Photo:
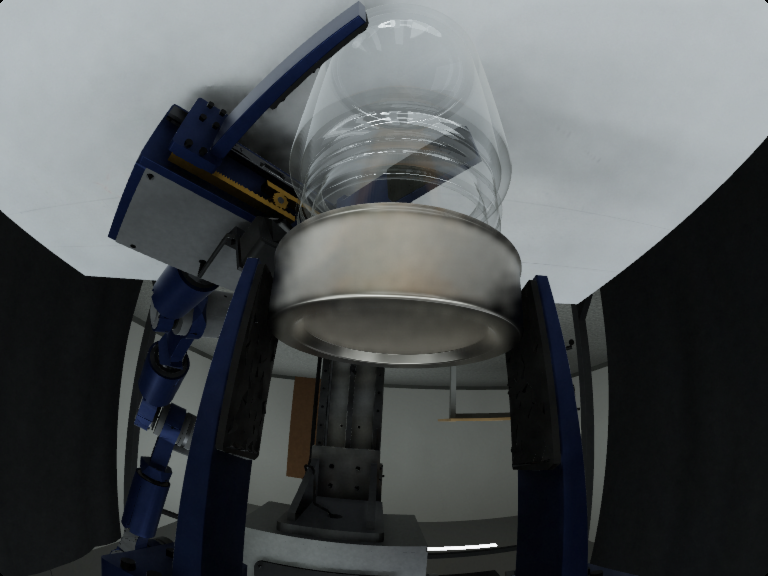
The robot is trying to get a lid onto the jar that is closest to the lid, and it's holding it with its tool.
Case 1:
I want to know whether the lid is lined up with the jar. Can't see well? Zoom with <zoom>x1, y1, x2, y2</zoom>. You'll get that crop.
<zoom>200, 90, 540, 430</zoom>
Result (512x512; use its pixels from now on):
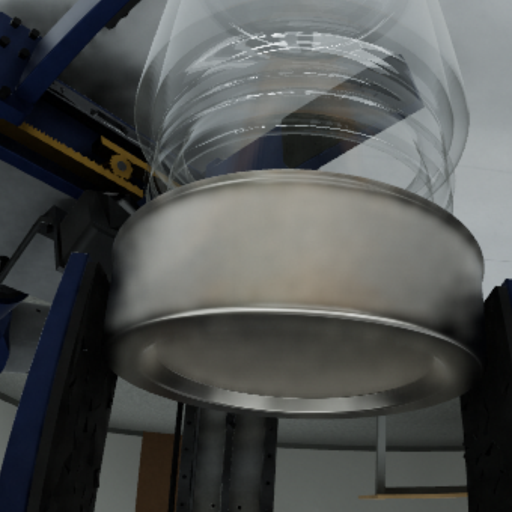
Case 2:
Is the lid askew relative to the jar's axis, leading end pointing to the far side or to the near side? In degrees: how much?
Far side, 1.1°
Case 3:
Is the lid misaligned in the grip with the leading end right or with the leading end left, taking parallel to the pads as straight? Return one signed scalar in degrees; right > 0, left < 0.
-0.1
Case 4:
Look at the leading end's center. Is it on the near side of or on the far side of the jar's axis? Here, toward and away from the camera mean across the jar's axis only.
Far side
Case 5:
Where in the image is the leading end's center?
(297, 284)
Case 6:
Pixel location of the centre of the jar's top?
(298, 229)
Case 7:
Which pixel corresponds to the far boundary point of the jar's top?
(295, 292)
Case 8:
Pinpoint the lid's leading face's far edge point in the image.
(294, 344)
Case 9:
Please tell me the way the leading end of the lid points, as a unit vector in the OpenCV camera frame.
[0.06, -0.91, 0.41]
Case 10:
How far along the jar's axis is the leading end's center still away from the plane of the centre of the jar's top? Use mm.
9.1 mm
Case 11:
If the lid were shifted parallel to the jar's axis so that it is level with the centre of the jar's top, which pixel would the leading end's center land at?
(298, 244)
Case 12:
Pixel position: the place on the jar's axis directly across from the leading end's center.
(296, 271)
